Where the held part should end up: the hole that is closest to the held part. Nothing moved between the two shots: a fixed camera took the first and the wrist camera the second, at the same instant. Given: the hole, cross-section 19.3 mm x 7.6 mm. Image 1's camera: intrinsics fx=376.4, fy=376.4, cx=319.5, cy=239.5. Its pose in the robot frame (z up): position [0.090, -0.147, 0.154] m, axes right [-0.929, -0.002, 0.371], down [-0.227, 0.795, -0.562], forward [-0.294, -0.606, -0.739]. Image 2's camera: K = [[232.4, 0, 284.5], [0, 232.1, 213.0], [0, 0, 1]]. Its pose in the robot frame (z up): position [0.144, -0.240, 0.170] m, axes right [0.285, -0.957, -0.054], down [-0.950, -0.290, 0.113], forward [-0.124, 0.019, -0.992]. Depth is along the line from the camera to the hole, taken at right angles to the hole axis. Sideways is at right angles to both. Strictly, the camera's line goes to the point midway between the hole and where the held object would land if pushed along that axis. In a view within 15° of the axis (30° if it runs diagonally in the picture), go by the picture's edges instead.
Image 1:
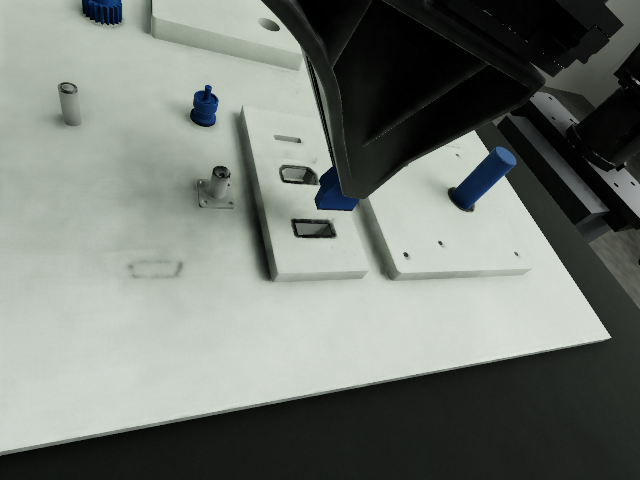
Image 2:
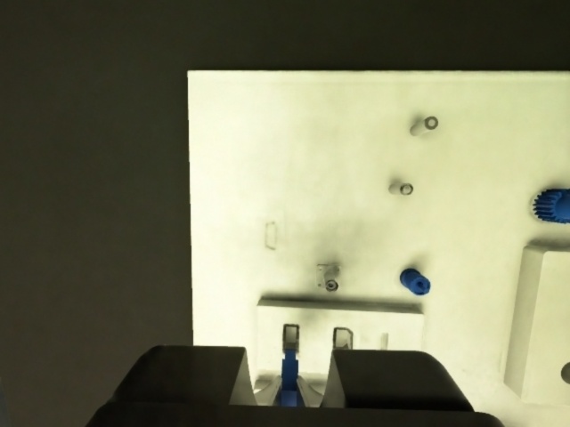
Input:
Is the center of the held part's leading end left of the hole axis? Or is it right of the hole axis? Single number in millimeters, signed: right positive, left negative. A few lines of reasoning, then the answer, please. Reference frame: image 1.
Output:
Leading end at [333, 205], hole at [314, 228]
Gap along the axis ≈ 19.0 mm
Pushed straight in, it lands at [318, 228]
Its miss has a component of 3.8 px right
Scale that way ≈ 1.98 px/mm
Offset = 3.8 / 1.98 = 1.9 mm
Answer: +1.9

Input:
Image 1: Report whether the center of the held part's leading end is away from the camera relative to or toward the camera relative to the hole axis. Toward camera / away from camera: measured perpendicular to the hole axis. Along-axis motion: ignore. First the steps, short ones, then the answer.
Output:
Image 1: leading end at [333, 205], hole at [314, 228]
Image 2: leading end at [289, 362], hole at [290, 339]
Let g be the gap along the axis, d the offset away from image 1's camera, and s the offset to the right in image 1
s ≈ 1.9 mm
In image 1 it looks 14.2 mm out along the axis: 0.69 g + 0.73 d - 0.01 s = 14.2
In image 2 it looks 0.0 mm across the axis (right is positive): 0.79 d - 0.62 s = 0.0
Solving: g = 19.0 mm, d = 1.5 mm
Answer: away

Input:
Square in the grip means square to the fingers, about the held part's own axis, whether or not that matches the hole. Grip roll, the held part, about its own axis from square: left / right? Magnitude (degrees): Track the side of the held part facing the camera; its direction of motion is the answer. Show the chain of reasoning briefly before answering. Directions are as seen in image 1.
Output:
Across its leading end, its midline runs from [315, 204] to [350, 206]
Square in the fingers, that would run from [315, 204] to [350, 205]
So it's rolled about 2° left
Answer: left, 2°

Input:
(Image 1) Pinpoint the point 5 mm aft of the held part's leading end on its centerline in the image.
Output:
[337, 198]

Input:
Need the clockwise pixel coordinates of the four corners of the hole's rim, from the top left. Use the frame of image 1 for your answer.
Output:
[294, 222], [329, 223], [332, 235], [298, 234]

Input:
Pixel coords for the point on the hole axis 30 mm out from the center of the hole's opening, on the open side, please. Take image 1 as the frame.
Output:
[338, 189]

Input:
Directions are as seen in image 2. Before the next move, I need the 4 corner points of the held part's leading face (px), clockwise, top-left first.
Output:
[285, 348], [295, 349], [294, 376], [284, 375]

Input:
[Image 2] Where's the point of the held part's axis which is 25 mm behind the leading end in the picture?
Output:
[289, 396]

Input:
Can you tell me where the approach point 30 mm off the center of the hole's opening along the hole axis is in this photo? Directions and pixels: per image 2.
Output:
[289, 372]

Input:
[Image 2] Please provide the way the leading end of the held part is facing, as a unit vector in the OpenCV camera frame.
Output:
[0.04, -0.09, 1.00]

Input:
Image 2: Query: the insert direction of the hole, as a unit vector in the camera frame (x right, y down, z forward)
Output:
[0.05, -0.11, 0.99]

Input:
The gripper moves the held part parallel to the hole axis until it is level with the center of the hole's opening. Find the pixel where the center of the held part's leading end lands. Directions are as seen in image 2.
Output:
[290, 342]
